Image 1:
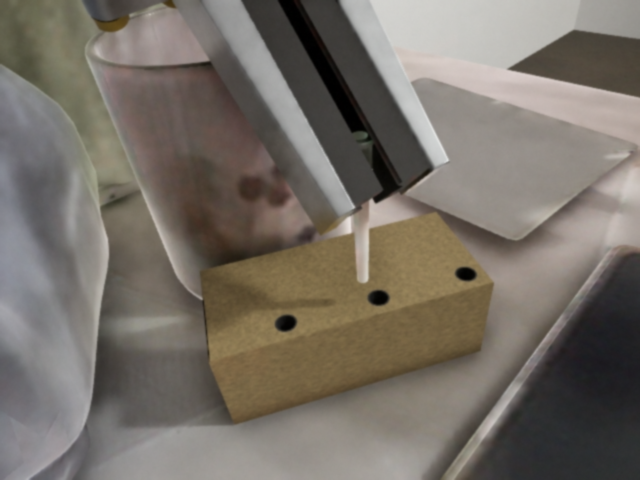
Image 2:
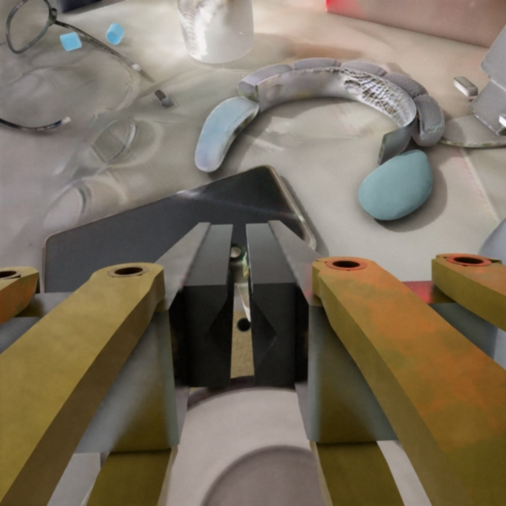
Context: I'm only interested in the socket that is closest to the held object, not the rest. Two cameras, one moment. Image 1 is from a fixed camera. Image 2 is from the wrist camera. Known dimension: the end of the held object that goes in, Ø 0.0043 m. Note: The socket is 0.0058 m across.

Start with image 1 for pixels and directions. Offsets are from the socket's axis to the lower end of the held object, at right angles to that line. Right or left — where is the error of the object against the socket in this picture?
Left

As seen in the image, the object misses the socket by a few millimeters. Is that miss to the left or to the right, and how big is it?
To the left, 4.6 mm

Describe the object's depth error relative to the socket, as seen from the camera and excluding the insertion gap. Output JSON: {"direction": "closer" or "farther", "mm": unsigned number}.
{"direction": "closer", "mm": 1.0}

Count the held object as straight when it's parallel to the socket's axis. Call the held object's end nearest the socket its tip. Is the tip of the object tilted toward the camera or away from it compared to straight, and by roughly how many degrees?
Away from the camera, 2°

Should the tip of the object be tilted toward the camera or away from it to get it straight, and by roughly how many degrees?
Toward the camera, 2°
